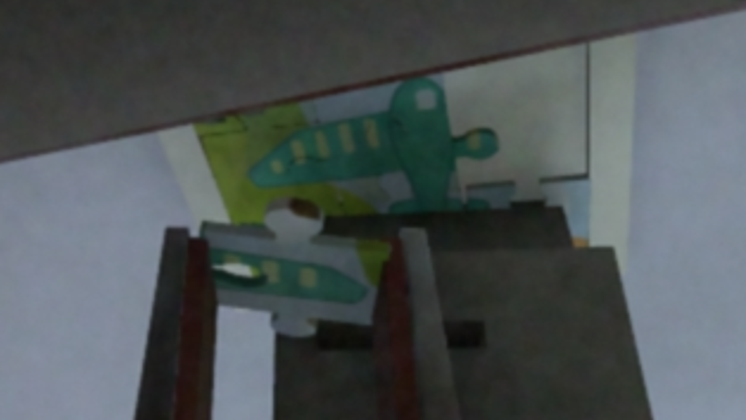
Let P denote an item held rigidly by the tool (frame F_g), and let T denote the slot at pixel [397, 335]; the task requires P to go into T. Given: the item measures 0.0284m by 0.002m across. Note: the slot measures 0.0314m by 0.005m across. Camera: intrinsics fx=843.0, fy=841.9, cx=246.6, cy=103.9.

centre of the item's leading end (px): [293, 331]
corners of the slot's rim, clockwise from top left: [312, 324], [483, 320], [487, 347], [312, 350]
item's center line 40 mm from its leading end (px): [293, 233]
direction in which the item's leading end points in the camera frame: [0.04, 0.58, 0.81]
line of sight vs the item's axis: 20°
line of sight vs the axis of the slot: 19°
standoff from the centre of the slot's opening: 2.0 mm
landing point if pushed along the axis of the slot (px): [294, 334]
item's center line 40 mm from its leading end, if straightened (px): [259, 237]
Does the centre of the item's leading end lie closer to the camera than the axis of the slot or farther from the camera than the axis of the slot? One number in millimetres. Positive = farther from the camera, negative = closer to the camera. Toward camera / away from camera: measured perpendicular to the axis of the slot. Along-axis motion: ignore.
4.0
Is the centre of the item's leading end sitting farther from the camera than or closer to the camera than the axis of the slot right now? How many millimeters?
farther, 4.0 mm
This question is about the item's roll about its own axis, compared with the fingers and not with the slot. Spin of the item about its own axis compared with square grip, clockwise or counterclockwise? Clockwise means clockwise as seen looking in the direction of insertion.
clockwise
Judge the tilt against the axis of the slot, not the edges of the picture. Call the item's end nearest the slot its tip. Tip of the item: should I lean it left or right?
Right.
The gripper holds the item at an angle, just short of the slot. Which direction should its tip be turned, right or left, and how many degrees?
Right, 7 degrees
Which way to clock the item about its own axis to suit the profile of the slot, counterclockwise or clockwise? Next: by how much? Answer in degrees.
counterclockwise, 6°
